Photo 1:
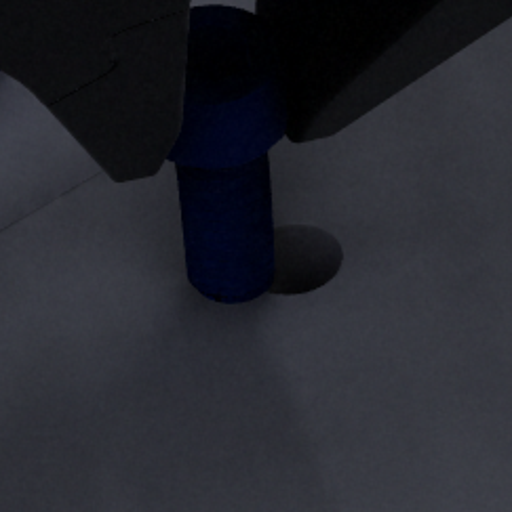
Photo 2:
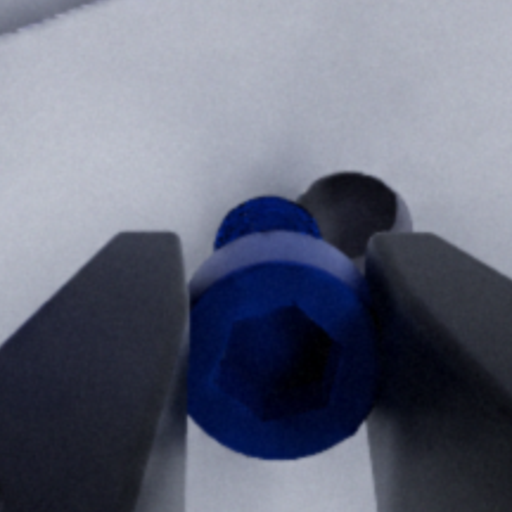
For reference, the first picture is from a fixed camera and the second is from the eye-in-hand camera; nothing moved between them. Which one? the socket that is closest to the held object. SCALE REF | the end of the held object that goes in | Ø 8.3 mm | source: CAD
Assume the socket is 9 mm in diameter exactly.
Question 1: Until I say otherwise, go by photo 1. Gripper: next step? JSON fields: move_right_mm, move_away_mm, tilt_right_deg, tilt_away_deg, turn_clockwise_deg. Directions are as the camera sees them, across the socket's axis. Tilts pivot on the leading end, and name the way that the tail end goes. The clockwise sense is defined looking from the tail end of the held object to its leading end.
{"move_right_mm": 5.8, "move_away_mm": 2.2, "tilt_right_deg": -3, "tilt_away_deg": 4, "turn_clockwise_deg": 0}
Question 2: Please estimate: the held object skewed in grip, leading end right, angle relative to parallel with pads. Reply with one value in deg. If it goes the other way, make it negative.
3
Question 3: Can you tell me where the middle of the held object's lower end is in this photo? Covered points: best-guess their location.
[231, 272]
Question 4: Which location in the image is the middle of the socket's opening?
[292, 257]
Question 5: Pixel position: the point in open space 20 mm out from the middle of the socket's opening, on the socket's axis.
[269, 96]
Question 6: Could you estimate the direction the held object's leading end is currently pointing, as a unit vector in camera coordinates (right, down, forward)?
[0.01, 0.65, 0.76]
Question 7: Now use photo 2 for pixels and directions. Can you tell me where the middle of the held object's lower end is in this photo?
[268, 246]
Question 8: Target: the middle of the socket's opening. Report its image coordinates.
[349, 232]
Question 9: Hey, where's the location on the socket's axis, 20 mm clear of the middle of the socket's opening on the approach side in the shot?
[363, 283]
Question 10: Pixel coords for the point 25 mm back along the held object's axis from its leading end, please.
[280, 349]
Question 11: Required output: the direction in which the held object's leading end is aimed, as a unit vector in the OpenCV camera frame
[0.08, -0.20, 0.98]
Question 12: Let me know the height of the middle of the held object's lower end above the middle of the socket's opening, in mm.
1 mm
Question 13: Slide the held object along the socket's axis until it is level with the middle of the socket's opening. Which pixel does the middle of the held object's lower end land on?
[268, 243]
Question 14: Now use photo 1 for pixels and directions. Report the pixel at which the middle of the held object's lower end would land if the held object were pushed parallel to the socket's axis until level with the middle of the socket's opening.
[233, 283]
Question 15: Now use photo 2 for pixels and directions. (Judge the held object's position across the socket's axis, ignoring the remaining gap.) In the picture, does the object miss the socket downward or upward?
It misses downward in the picture.
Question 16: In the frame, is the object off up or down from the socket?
down
